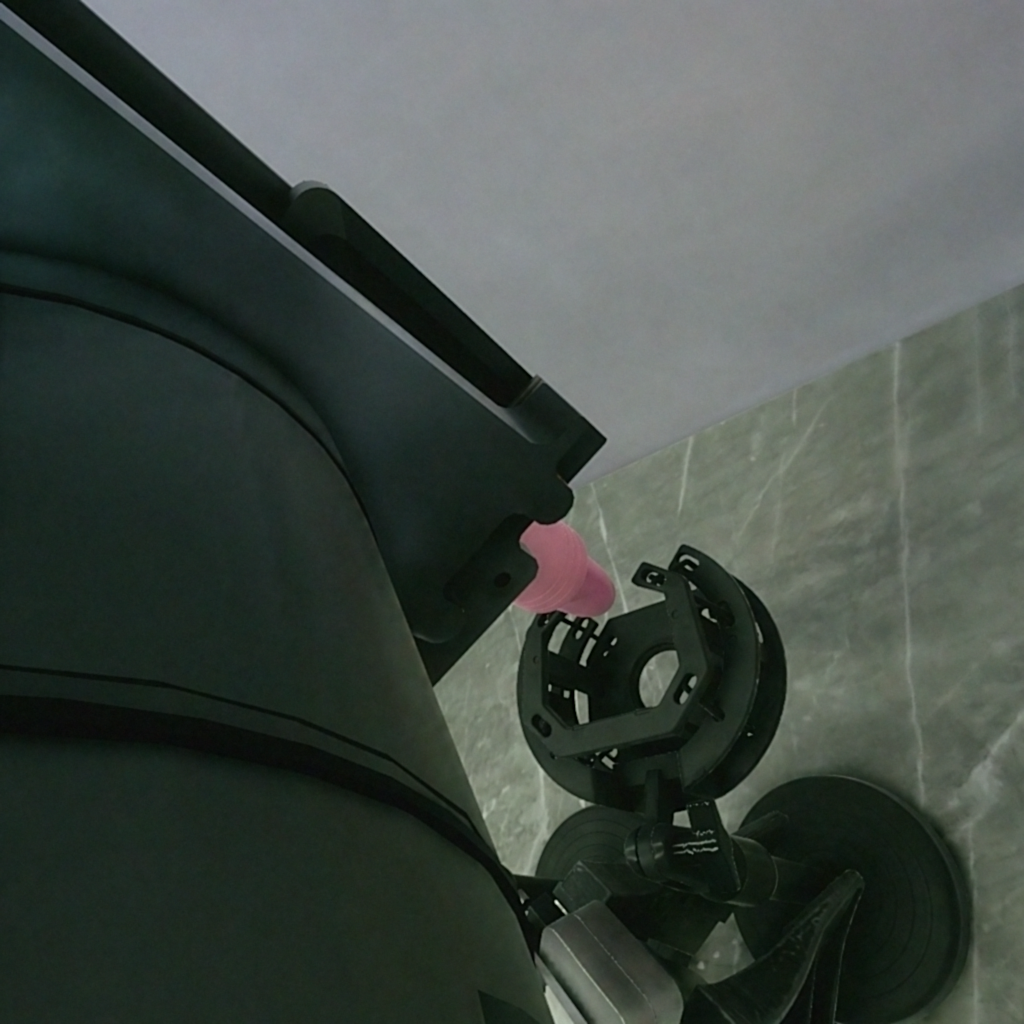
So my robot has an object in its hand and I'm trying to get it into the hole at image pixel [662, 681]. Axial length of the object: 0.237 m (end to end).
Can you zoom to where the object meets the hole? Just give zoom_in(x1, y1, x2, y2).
zoom_in(490, 530, 780, 820)
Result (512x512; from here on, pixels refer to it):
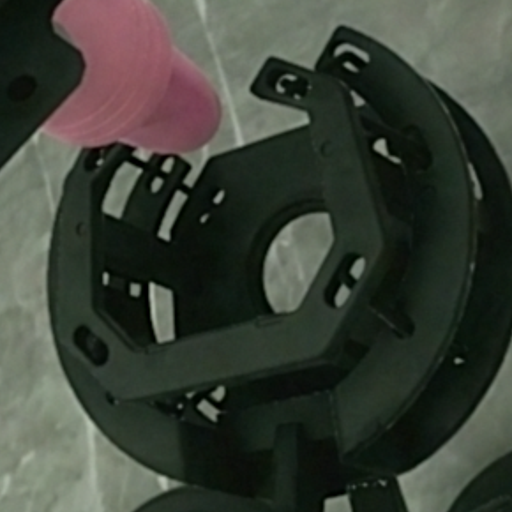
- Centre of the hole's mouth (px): (304, 267)
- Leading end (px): (189, 117)
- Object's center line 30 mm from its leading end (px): (117, 76)
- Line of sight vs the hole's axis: 32.5 deg
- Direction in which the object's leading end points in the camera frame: [0.57, 0.36, 0.74]
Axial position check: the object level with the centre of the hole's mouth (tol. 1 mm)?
No
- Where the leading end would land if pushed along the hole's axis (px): (302, 187)
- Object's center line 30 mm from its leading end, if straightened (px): (106, 66)
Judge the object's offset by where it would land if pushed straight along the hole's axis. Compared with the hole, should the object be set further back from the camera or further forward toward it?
Further forward
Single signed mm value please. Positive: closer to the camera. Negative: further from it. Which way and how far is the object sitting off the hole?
-10.8
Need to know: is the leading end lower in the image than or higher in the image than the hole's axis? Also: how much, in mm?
Higher, 16.2 mm
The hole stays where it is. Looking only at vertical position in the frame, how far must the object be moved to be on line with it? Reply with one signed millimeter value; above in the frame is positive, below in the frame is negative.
-16.2 mm
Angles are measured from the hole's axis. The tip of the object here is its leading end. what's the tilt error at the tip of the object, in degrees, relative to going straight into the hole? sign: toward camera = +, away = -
-7.2°
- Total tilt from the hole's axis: 7.3 deg
